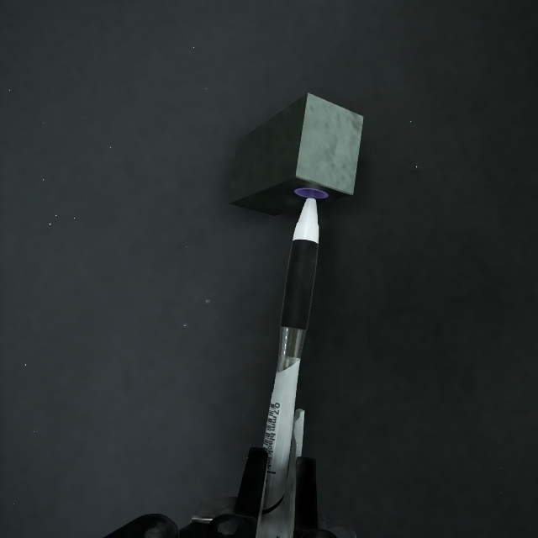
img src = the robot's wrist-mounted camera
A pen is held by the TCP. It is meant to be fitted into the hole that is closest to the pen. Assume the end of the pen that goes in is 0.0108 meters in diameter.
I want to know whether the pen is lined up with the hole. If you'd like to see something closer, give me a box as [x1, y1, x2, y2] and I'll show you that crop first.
[250, 170, 390, 310]
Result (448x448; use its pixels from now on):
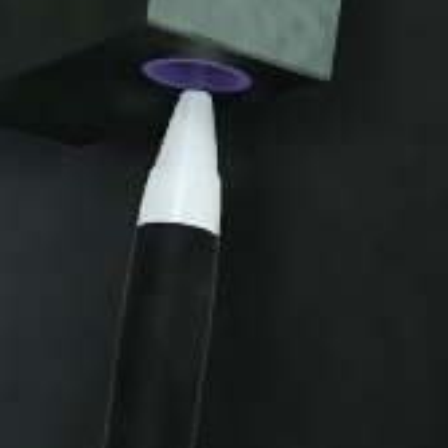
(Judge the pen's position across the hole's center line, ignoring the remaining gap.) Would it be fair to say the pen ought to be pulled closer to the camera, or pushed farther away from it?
pushed
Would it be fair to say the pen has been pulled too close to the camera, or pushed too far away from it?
pulled
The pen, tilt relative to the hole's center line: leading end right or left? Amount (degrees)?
Left, 0.3°
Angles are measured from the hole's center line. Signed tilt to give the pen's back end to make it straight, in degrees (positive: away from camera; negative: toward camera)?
+5.4°
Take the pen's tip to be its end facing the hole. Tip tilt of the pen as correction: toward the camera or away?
As correction, the tip should be tilted 5.4° toward the camera.
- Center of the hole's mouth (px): (196,75)
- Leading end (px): (196,95)
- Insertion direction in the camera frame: [0.15, -0.98, 0.10]
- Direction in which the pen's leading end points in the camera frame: [0.15, -0.97, 0.19]
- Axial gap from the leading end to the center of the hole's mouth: 3.2 mm
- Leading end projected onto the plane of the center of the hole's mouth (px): (200,71)
